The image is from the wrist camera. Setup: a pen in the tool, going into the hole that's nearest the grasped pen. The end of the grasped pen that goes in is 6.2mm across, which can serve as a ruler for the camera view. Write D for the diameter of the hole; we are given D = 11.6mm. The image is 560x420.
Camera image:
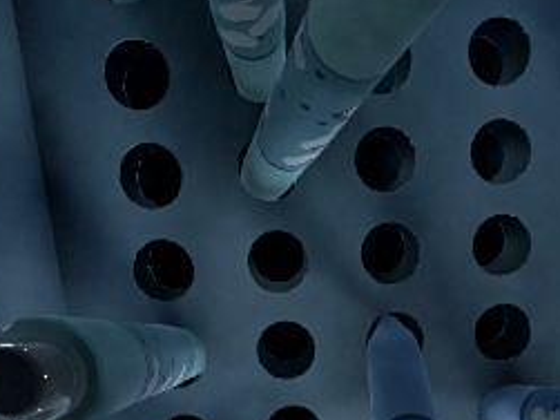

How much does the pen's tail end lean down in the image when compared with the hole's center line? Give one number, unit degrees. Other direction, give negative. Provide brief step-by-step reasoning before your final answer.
Leading end at [387, 319]
30 mm back along its center line: [399, 386]
If it were straight, that would be at [403, 342]
The difference has a component of 44.3 px down in the image
At about 5.88 px/mm, that's 44.3 / 5.88 = 7.5 mm
Its tail end leans asin(7.5 / 30) = 14° that way, so its leading end points up in the image
So: 14

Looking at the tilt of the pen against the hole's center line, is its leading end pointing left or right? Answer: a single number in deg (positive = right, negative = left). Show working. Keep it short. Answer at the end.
Leading end at [387, 319]
30 mm back along its center line: [399, 386]
If it were straight, that would be at [403, 342]
The difference has a component of 2.9 px left
At about 5.85 px/mm, that's 2.9 / 5.85 = 0.5 mm
Its tail end leans asin(0.5 / 30) = 1° that way, so its leading end points right
So: 1

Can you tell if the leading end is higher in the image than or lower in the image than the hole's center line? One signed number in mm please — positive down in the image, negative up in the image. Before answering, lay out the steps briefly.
Leading end at [387, 319], hole at [395, 341]
Gap along the axis ≈ 0.8 mm
Pushed straight in, it lands at [386, 319]
Its miss has a component of 22.7 px up in the image
Scale that way ≈ 5.03 px/mm
Offset = 22.7 / 5.03 = 4.5 mm
So: -4.5
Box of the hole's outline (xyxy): [366, 312, 424, 370]
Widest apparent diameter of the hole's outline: 59 px
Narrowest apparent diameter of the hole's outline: 57 px
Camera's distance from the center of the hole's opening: 18.5 cm
